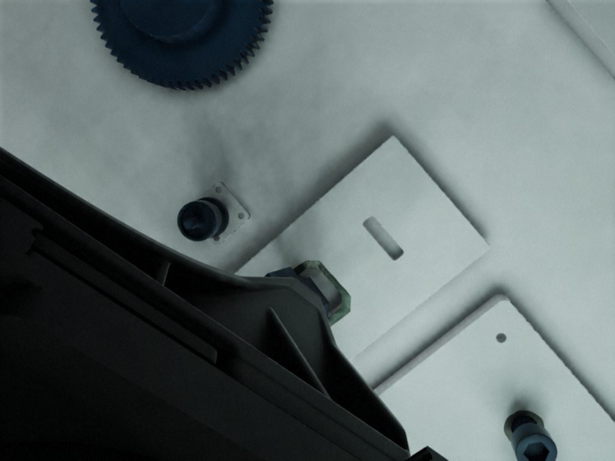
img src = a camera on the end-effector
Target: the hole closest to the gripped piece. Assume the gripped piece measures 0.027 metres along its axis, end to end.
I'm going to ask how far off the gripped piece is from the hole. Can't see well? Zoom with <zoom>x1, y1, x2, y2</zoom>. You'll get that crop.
<zoom>270, 230, 380, 340</zoom>
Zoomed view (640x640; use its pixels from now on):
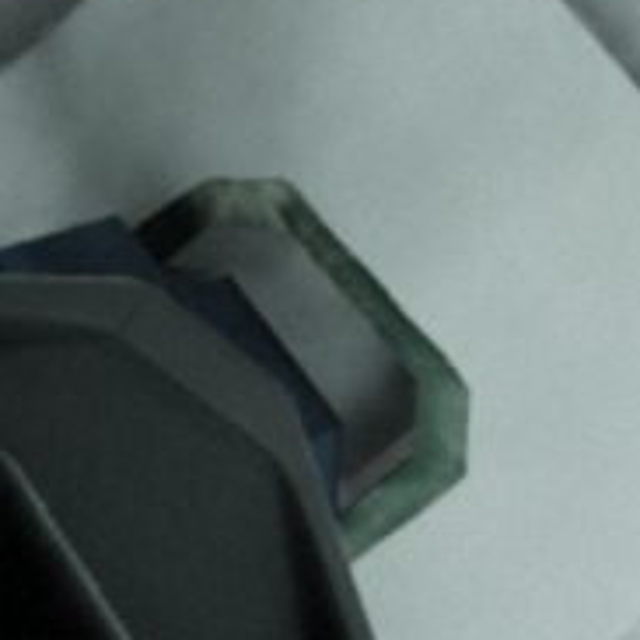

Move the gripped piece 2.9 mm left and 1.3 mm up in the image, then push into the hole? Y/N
No. That move goes the wrong way. Tilt the gripped piece's rear end 16° right and 2° down in the image, pivoting on its leading end. Move the gripped piece 2.9 mm right and 1.3 mm up in the image. Then guide it straight in.
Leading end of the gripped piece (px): [233, 393]
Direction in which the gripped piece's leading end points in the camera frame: [0.40, -0.07, 0.91]
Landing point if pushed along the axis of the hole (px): [243, 377]
